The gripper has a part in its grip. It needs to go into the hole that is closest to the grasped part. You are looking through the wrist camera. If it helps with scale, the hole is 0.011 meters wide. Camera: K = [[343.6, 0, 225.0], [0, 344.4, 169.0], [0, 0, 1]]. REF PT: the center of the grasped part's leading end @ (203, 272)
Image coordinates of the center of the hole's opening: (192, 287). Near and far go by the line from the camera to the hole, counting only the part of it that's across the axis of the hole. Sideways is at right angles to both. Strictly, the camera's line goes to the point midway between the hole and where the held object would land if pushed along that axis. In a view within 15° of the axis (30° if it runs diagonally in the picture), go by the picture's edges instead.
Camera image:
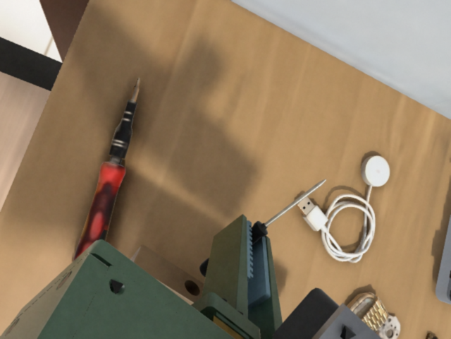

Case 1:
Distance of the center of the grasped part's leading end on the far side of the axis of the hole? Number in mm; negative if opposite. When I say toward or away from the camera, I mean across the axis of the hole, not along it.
9.4

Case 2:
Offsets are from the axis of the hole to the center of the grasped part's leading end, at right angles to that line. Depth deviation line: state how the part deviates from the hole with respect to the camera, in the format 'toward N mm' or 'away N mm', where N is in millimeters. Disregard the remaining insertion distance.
away 9.4 mm

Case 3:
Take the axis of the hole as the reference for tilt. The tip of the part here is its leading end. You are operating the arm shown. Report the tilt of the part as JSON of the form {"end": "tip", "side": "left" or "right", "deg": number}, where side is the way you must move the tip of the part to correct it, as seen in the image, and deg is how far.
{"end": "tip", "side": "right", "deg": 9.5}

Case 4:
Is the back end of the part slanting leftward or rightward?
It slants rightward.

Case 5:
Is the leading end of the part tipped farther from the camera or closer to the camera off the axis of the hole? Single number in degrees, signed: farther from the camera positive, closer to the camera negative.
1.0

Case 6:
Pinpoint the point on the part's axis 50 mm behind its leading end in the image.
(265, 225)

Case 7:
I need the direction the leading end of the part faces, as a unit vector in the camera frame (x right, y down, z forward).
[-0.72, 0.62, 0.32]

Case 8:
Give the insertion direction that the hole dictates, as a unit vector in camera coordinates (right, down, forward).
[-0.61, 0.74, 0.28]

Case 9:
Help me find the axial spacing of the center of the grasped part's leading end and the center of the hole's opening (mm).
7.1 mm

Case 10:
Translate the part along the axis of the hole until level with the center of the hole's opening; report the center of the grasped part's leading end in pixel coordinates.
(196, 279)

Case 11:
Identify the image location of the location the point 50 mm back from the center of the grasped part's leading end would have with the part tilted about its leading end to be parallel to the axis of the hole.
(255, 213)

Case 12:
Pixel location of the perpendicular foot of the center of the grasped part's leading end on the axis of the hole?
(199, 279)
